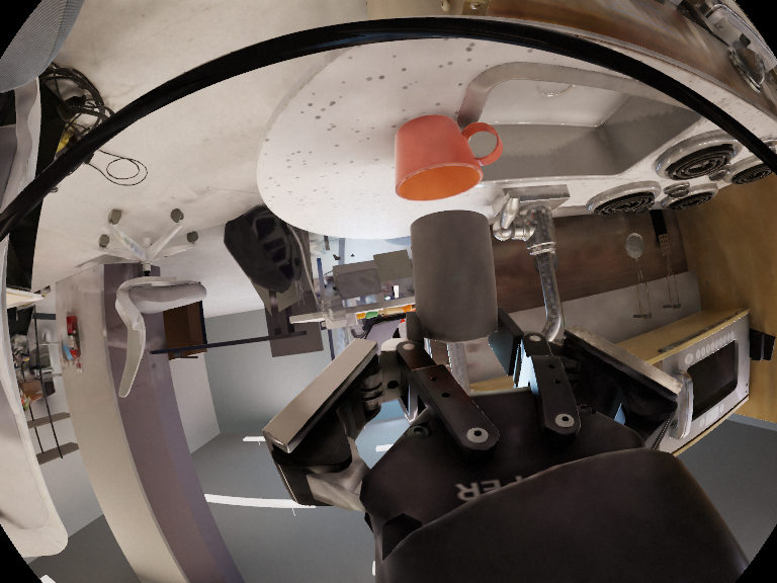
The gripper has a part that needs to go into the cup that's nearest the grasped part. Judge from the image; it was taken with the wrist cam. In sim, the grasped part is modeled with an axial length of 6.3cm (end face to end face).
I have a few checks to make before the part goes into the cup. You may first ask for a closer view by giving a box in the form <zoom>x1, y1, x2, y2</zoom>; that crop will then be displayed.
<zoom>250, 60, 580, 390</zoom>
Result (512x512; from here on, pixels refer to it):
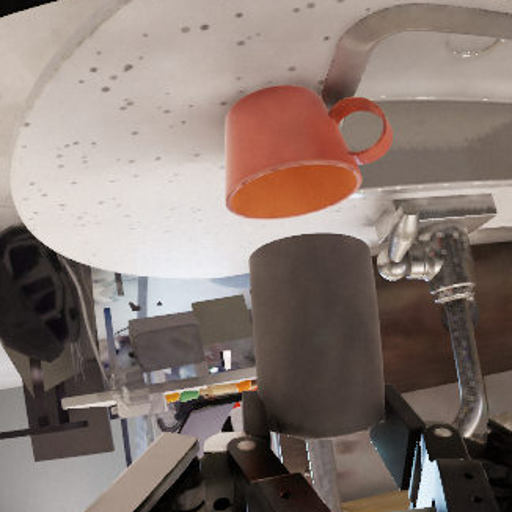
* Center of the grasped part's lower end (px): (309, 255)
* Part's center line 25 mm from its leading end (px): (316, 324)
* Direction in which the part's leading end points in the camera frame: [-0.05, -0.99, 0.14]
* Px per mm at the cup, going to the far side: 0.9
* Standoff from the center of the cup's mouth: 33.7 mm
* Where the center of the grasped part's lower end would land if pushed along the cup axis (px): (290, 170)
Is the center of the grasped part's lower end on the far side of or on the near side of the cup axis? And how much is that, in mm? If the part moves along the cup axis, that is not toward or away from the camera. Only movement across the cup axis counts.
24.6 mm to the near side
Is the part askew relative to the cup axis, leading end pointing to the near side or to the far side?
Far side
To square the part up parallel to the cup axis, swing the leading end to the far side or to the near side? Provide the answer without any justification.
Near side
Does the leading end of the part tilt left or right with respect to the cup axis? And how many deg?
5° right
